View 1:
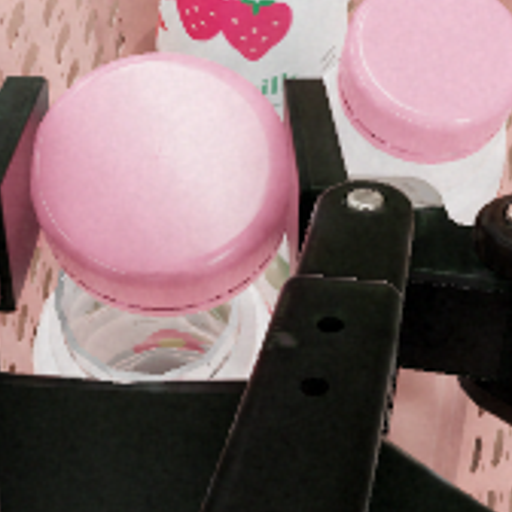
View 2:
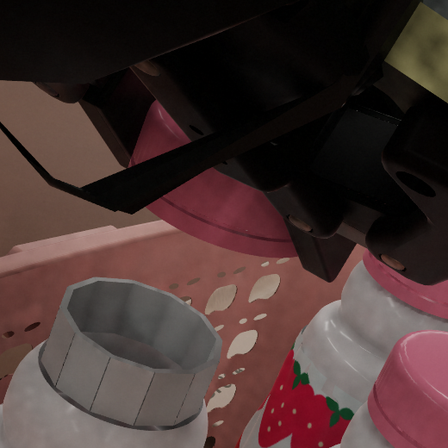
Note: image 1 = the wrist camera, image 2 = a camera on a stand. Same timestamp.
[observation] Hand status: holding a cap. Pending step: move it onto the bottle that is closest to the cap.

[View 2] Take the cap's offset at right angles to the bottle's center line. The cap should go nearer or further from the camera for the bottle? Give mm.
Nearer, 5.6 mm.

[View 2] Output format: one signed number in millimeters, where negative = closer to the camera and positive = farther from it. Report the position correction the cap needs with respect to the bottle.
-5.6

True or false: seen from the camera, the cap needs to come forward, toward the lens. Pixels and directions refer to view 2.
True

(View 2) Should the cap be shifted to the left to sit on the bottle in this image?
Yes

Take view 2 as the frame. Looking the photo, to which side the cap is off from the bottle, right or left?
Right
